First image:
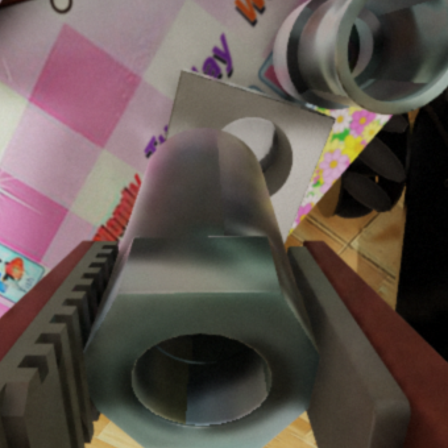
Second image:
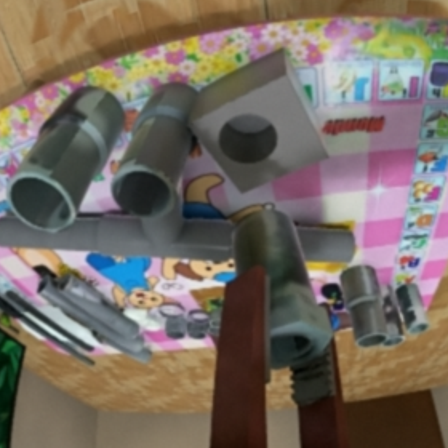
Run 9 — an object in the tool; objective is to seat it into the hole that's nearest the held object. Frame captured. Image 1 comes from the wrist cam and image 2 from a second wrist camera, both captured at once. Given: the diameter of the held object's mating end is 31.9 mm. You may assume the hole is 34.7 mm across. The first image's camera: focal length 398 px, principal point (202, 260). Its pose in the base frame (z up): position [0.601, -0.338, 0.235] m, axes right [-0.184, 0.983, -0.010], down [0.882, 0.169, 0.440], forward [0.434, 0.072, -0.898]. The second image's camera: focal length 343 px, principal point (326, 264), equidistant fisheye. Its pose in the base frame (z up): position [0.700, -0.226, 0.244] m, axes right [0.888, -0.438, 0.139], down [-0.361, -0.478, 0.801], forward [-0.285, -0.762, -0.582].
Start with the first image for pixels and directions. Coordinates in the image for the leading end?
(203, 188)

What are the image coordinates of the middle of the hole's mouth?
(249, 162)

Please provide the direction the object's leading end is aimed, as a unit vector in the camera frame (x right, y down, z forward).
[0.01, -0.57, 0.82]

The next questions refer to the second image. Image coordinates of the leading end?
(263, 234)

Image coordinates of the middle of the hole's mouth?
(247, 139)

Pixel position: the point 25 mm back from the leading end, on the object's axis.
(270, 272)

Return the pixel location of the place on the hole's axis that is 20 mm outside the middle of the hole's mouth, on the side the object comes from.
(246, 159)

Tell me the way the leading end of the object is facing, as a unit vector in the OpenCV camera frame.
[-0.25, -0.73, 0.64]

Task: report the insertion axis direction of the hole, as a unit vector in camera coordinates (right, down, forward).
[-0.14, -0.80, 0.58]

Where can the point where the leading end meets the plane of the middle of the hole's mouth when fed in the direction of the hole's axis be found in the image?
(262, 163)

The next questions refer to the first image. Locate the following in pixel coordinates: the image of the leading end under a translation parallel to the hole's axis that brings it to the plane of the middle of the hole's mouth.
(205, 147)

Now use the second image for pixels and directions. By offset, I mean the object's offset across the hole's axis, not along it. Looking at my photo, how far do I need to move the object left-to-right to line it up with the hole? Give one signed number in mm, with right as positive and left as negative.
-9.1 mm

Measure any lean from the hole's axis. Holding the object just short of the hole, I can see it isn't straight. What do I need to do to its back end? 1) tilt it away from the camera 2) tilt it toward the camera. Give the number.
1

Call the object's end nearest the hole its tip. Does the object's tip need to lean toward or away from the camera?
It needs to lean toward the camera.

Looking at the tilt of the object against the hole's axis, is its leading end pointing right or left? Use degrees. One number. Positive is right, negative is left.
-5.8

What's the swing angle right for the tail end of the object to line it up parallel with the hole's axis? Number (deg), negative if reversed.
-5.8

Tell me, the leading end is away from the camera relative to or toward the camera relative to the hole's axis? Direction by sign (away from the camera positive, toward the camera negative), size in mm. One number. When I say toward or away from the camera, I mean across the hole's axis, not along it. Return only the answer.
17.0

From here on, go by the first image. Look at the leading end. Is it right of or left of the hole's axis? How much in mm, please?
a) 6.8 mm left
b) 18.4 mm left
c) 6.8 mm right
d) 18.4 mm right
b

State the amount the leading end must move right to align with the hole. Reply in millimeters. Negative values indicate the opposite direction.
18.4
